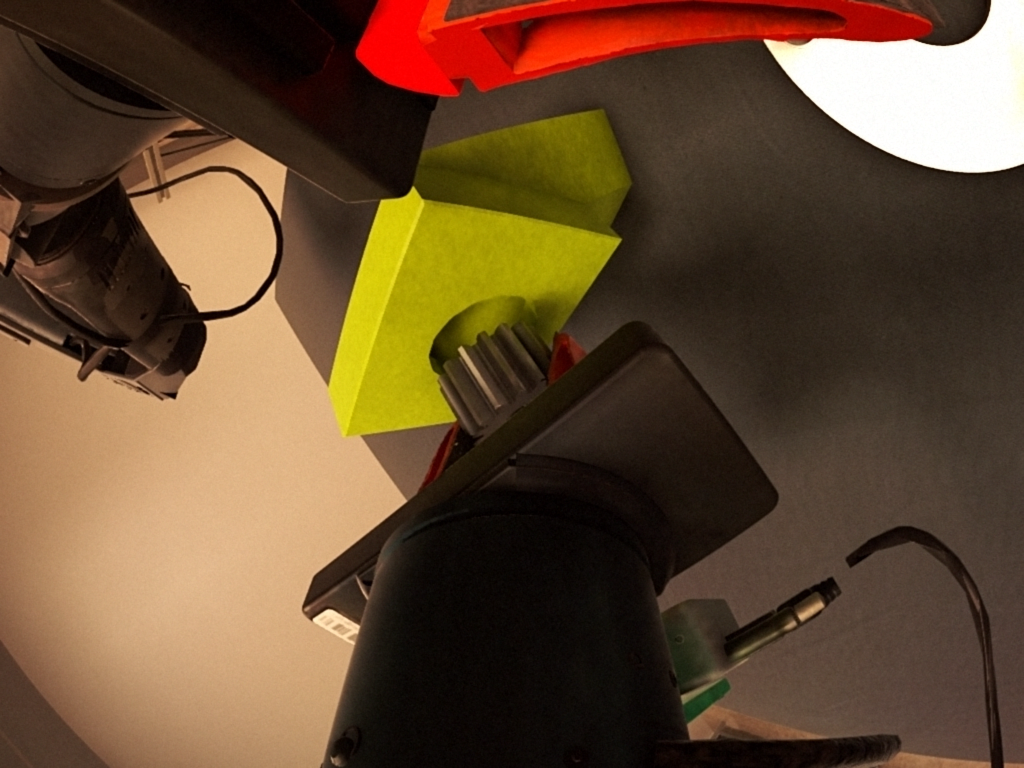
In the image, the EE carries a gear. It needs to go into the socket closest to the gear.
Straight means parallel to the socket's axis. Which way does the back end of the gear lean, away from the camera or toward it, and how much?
Away from the camera, 7 degrees.

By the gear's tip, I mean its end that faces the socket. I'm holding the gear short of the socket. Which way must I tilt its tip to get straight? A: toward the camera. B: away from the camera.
B

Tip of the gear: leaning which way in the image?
Left

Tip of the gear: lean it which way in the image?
Right

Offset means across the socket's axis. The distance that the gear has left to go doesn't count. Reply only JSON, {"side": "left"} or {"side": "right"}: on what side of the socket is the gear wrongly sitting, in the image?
{"side": "left"}

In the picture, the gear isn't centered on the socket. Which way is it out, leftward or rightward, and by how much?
Leftward, 3 mm
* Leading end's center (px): (487, 359)
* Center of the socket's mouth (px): (485, 340)
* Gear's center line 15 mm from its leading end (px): (507, 390)
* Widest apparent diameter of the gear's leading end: 112 px
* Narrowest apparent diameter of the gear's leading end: 49 px
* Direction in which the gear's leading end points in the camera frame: [-0.52, -0.77, 0.37]
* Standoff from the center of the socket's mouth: 8 mm
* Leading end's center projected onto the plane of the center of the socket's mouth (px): (478, 343)
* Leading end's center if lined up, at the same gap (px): (494, 356)
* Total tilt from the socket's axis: 7°
